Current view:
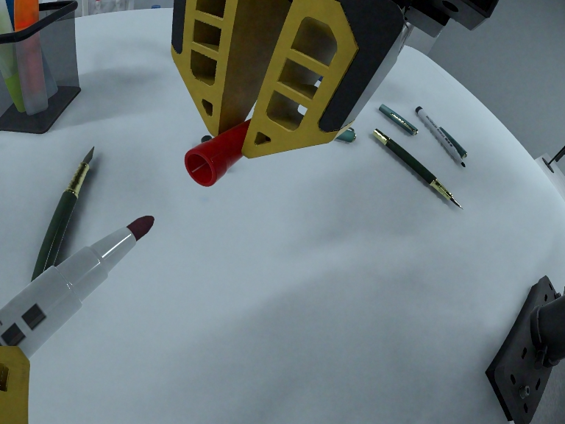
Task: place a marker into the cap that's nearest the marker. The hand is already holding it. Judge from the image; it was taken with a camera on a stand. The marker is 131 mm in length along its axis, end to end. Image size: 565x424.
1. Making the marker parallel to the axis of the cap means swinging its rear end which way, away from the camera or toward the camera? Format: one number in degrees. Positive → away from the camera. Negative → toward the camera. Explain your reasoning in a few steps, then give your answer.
If it were straight, the marker would be seen about 67° from end-on
It's seen about 63° from end-on
Its rear end leans 67 - 63 = 4° toward the camera, so its leading end points away from the camera
=> +4

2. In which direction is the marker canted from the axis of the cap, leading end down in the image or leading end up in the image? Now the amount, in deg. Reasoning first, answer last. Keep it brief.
Leading end at (153, 217)
30 mm back along its center line: (64, 288)
If it were straight, that would be at (68, 294)
The difference has a component of 7.2 px up in the image
At about 4.45 px/mm, that's 7.2 / 4.45 = 1.6 mm
Its rear end leans asin(1.6 / 30) = 3° that way, so its leading end points down in the image
=> down, 3°

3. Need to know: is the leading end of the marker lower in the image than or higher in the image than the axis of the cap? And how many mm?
lower, 2.9 mm

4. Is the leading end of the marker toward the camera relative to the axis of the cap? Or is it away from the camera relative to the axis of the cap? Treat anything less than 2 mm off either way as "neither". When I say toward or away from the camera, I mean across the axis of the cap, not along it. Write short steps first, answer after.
Leading end at (153, 217), cap at (199, 168)
Gap along the axis ≈ 24.6 mm
Pushed straight in, it lands at (210, 171)
Its miss has a component of 7.4 px toward the camera
Scale that way ≈ 1.87 px/mm
Offset = 7.4 / 1.87 = 4.0 mm
=> toward

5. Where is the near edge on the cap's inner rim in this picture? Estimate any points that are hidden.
(207, 162)

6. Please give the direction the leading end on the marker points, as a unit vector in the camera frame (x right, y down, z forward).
[0.44, -0.51, 0.74]

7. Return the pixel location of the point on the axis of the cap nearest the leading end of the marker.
(142, 212)
